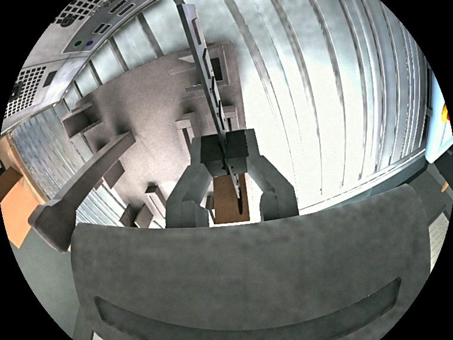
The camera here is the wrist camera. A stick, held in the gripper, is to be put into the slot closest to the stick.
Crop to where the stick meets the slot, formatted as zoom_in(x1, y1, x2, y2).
zoom_in(150, 90, 340, 280)
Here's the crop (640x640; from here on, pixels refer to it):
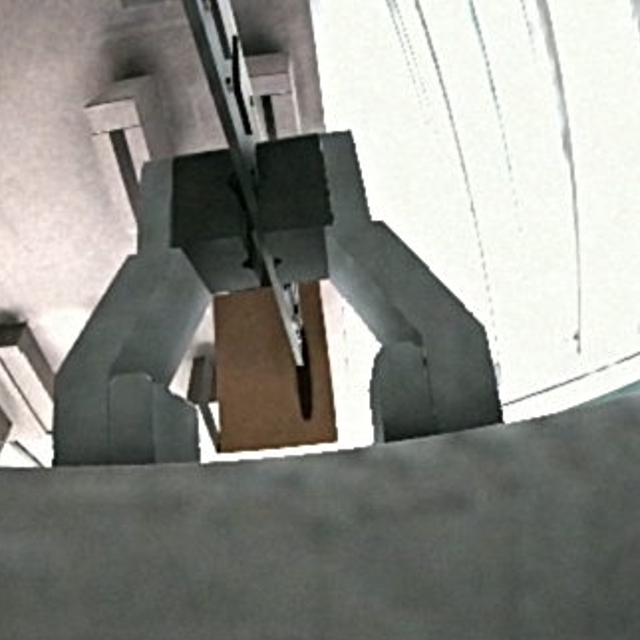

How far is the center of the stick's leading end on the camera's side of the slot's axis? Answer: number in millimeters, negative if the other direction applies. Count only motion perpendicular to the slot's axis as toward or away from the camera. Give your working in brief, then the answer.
Leading end at (295, 312), slot at (300, 363)
Gap along the axis ≈ 7.1 mm
Pushed straight in, it lands at (297, 321)
Its miss has a component of 41.4 px away from the camera
Scale that way ≈ 3.43 px/mm
Offset = 41.4 / 3.43 = 12.1 mm
So: -12.1

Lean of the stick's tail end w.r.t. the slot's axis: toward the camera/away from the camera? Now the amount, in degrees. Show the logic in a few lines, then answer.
Leading end at (295, 312)
50 mm back along its center line: (264, 200)
If it were straight, that would be at (269, 218)
The difference has a component of 18.9 px away from the camera
At about 4.52 px/mm, that's 18.9 / 4.52 = 4.2 mm
Its tail end leans asin(4.2 / 50) = 5° that way, so its leading end points toward the camera
So: away, 5°

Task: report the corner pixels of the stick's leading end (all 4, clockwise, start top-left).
(287, 264), (292, 264), (303, 364), (297, 365)

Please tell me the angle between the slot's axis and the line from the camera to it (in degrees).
16°

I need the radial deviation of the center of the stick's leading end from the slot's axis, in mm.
12.3 mm
